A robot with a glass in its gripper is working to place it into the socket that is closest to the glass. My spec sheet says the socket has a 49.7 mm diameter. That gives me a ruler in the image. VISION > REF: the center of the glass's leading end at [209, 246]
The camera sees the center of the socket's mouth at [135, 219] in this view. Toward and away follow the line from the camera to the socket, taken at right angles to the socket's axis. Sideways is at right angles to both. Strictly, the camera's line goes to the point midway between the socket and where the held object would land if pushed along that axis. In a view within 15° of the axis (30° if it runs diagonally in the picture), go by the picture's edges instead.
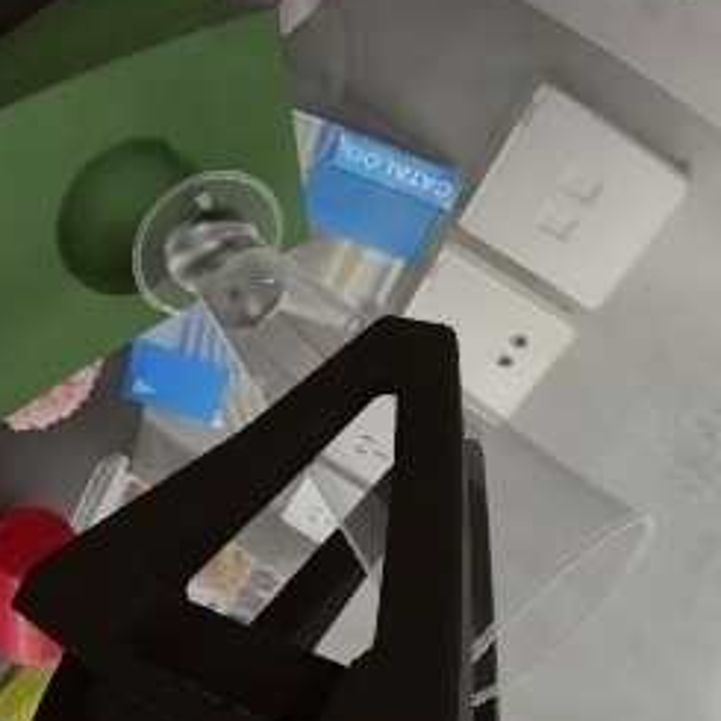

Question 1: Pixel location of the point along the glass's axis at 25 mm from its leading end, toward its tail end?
[246, 286]
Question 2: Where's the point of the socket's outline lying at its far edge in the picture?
[189, 255]
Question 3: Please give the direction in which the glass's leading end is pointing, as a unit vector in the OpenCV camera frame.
[-0.54, -0.58, 0.61]
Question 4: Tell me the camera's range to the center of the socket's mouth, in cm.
20.2 cm
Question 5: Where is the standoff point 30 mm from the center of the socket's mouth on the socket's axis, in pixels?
[184, 254]
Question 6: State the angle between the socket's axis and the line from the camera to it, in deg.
32
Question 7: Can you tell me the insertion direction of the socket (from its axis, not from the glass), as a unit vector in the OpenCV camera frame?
[-0.66, -0.49, 0.57]
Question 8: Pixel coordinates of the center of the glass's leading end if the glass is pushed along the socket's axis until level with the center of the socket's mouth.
[179, 226]
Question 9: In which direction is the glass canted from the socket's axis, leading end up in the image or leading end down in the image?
up
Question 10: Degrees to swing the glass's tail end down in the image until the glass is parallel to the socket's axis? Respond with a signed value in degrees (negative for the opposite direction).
-8
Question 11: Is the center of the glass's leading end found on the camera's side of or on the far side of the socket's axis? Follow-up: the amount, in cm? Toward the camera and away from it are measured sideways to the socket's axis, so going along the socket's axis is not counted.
1.51 cm to the far side
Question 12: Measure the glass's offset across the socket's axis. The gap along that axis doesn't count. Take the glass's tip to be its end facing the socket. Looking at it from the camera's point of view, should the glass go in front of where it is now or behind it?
front
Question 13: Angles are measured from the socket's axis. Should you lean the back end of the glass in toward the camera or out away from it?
away
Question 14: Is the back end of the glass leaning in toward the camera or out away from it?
toward
